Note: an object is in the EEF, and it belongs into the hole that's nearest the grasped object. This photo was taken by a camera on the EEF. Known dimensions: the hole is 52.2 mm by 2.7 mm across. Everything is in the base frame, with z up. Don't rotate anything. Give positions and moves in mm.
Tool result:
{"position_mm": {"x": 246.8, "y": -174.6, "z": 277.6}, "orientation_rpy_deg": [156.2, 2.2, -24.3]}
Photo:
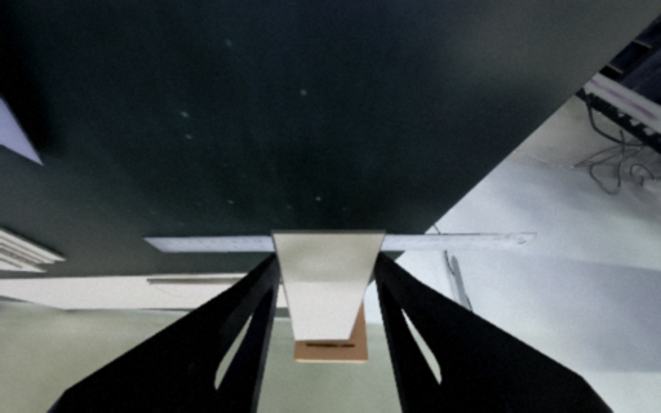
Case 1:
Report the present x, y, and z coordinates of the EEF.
{"x": 246.8, "y": -174.6, "z": 277.6}

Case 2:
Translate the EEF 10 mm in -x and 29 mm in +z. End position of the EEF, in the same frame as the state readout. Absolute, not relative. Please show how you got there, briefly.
Now at {"x": 246.8, "y": -174.6, "z": 277.6}
Move by {"x": -10.0, "y": 0.0, "z": 29.0}
x: 246.8 - 10.0 = 236.8
y: -174.6 + 0.0 = -174.6
z: 277.6 + 29.0 = 306.6
So: {"x": 236.8, "y": -174.6, "z": 306.6}
